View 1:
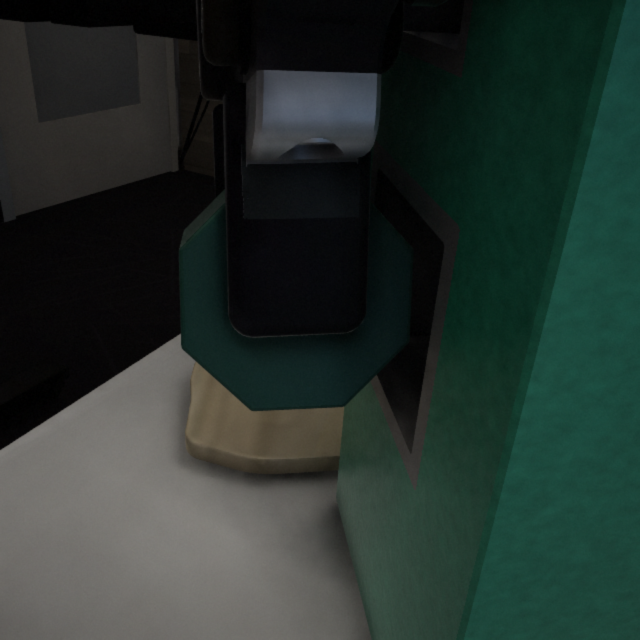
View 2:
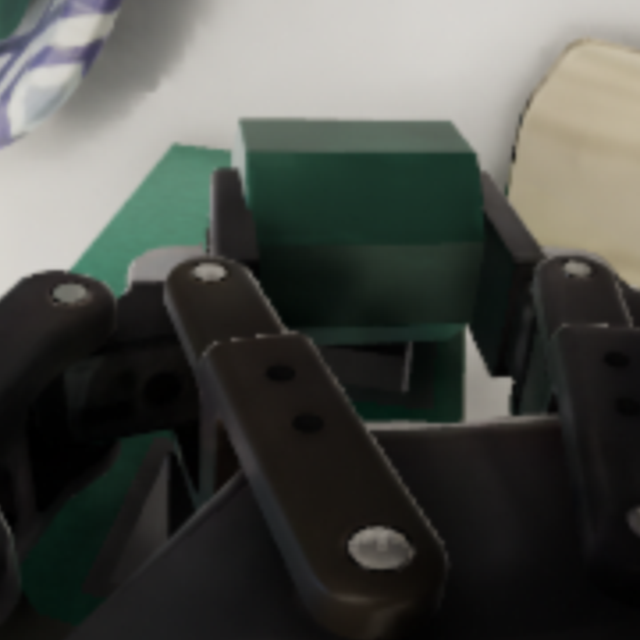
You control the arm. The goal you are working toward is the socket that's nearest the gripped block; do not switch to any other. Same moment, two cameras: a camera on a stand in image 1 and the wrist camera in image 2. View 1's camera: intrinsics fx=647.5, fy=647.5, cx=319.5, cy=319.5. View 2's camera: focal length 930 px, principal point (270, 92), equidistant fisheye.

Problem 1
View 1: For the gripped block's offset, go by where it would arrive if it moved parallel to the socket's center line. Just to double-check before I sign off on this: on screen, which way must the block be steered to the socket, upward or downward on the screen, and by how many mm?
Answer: Downward, 4.3 mm
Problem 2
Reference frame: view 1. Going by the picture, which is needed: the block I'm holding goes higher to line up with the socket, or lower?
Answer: lower
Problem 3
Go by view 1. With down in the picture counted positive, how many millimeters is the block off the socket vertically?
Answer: -4.3 mm
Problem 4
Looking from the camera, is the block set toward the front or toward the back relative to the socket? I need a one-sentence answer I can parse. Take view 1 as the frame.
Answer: It is set toward the back.
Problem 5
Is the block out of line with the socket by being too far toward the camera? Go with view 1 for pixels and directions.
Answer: No
